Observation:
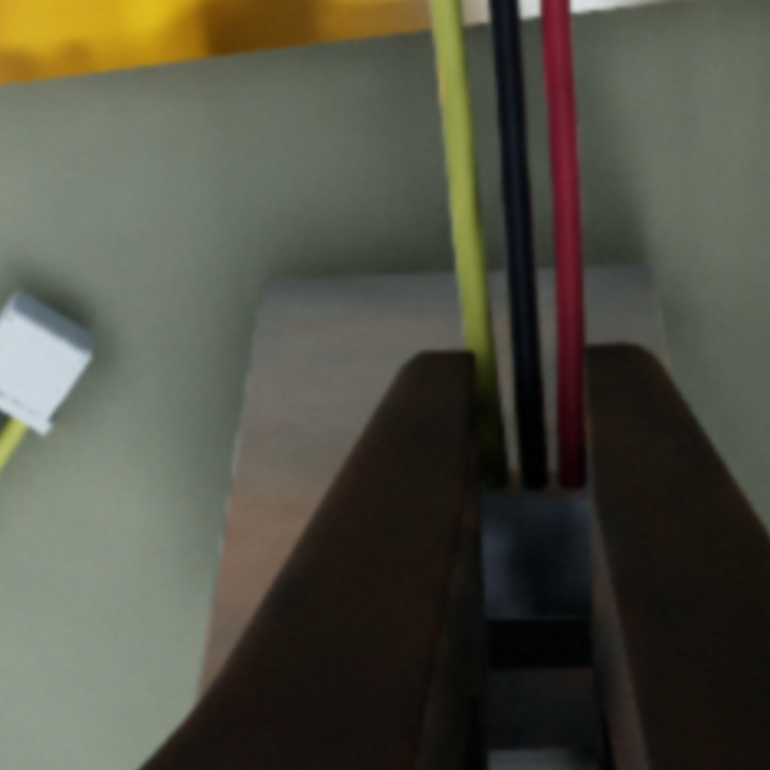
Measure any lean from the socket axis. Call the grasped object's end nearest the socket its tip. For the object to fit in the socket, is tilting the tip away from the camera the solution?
Yes

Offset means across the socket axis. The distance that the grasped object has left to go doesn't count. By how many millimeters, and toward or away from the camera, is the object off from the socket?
1.9 mm toward the camera.

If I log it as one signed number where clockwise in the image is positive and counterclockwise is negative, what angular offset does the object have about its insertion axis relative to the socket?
3.6°

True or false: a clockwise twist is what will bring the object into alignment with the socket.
False

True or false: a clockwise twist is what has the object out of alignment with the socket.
True
